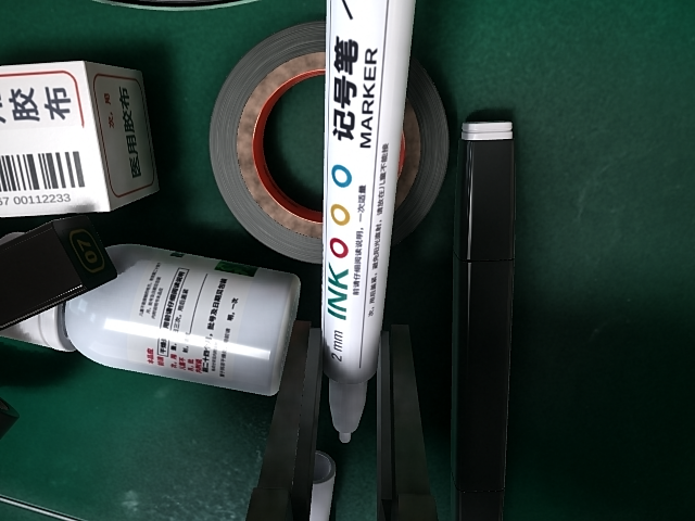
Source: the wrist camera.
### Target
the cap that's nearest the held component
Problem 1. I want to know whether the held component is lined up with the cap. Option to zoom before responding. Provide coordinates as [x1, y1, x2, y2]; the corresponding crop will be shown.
[220, 301, 440, 521]
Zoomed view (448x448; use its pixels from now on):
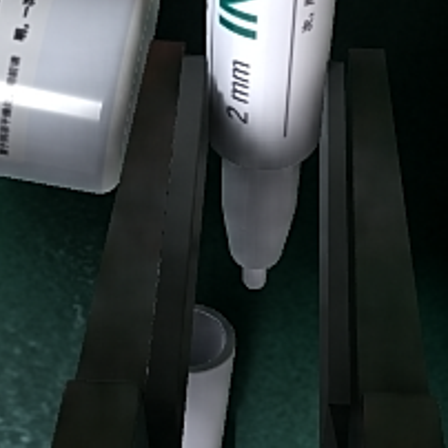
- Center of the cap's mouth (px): (188, 336)
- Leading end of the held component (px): (254, 284)
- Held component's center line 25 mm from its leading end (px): (261, 167)
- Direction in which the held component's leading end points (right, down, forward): [-0.04, 0.81, 0.59]
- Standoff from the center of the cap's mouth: 16.2 mm
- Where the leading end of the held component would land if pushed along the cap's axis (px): (243, 368)
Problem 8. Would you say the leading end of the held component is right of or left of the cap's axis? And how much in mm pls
8.8 mm right
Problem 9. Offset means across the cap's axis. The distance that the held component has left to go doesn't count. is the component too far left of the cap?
no
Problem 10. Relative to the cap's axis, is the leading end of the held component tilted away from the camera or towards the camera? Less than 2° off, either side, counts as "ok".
Away
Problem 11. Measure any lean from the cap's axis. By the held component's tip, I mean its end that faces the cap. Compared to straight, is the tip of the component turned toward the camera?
No
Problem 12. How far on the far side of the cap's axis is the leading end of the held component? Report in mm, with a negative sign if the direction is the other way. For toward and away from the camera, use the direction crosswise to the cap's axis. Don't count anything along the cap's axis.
-5.0
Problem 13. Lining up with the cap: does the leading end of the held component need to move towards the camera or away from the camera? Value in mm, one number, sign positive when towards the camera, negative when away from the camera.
-5.0
